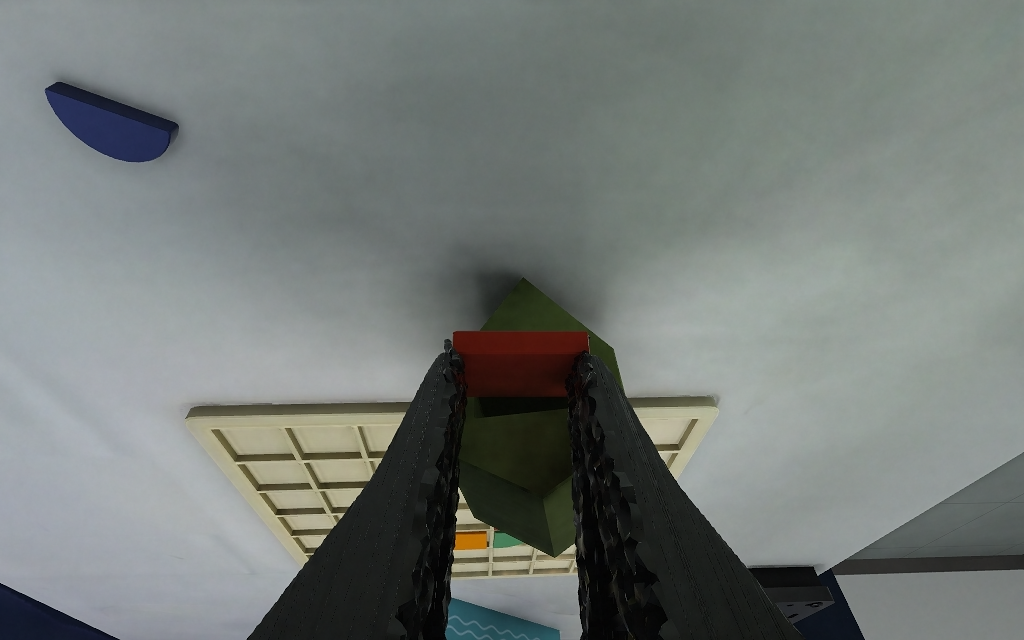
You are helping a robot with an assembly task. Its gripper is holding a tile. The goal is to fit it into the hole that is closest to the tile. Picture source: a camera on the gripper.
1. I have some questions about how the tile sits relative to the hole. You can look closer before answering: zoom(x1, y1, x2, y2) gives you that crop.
zoom(360, 220, 620, 480)
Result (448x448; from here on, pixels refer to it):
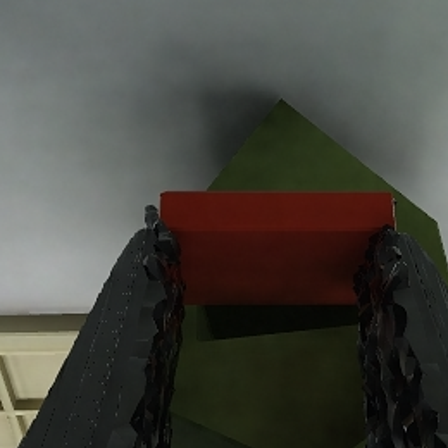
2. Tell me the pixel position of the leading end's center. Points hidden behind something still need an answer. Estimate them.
(267, 288)
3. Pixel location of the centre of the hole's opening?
(299, 304)
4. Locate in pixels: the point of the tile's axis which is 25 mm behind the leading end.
(277, 213)
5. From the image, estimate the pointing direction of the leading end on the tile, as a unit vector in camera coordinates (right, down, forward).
[-0.04, 0.46, 0.89]
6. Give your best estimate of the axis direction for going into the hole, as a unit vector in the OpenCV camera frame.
[0.13, 0.69, 0.71]
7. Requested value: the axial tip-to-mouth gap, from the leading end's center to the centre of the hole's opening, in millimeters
6.6 mm
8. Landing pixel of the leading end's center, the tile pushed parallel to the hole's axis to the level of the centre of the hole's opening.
(273, 315)
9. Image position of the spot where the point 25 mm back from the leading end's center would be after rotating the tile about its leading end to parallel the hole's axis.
(239, 161)
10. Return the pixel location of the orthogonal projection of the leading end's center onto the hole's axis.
(294, 277)
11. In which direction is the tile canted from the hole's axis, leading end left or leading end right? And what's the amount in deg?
left, 7 degrees
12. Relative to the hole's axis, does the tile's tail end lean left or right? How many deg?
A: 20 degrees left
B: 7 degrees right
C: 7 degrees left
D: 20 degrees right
B
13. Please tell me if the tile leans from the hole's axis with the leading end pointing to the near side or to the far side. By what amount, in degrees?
far side, 18 degrees
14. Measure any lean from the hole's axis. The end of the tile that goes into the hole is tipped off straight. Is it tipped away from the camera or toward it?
away
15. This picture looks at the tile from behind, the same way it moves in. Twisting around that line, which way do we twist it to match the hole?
Counterclockwise.
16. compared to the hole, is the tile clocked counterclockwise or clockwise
clockwise
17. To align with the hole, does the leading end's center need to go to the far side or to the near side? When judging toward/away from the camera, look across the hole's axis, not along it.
far side
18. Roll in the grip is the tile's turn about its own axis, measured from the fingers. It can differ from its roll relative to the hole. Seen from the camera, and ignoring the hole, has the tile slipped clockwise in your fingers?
No
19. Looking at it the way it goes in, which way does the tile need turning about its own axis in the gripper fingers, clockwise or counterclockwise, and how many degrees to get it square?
2° clockwise
